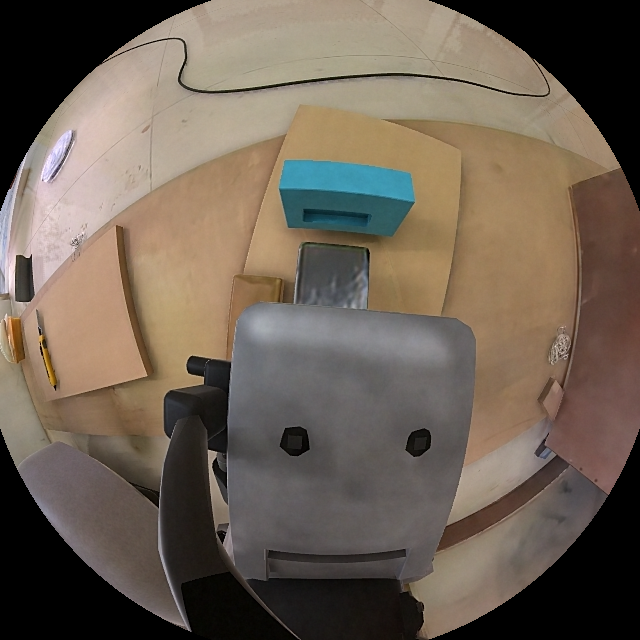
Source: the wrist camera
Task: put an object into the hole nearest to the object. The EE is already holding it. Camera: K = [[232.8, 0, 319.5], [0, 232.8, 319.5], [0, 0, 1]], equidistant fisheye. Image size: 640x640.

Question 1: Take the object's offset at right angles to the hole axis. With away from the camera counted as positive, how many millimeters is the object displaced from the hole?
-3.9 mm
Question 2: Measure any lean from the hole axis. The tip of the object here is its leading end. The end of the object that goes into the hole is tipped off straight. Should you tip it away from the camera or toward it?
away
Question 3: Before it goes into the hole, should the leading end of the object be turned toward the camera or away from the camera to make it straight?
away
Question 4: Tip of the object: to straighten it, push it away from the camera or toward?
Away
